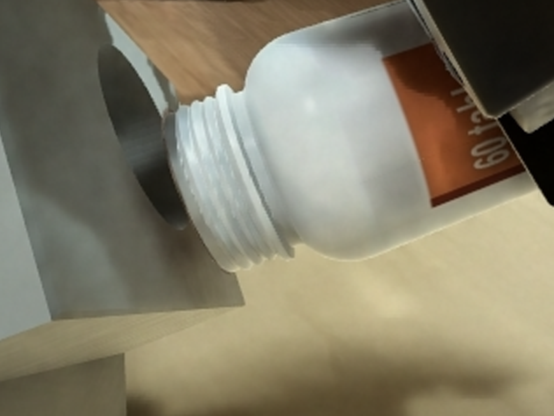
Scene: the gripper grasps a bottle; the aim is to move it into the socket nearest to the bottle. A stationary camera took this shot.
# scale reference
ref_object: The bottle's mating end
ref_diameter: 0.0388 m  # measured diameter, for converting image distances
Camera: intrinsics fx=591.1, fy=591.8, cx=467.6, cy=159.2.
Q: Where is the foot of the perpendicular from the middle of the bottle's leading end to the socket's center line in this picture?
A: [180, 127]
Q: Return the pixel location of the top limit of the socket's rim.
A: [109, 43]
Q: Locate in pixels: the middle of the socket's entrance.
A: [148, 138]
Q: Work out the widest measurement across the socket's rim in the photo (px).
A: 202 px
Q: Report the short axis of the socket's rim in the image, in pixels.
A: 49 px
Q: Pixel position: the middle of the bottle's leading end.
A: [201, 192]
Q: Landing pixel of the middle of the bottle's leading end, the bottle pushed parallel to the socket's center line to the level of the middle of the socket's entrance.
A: [168, 204]
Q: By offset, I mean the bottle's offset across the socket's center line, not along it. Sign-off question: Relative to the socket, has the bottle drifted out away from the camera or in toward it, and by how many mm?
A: In toward the camera, 5 mm
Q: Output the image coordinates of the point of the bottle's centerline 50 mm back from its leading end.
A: [425, 113]
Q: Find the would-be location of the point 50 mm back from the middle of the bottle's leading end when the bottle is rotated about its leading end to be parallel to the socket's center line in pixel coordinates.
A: [426, 116]
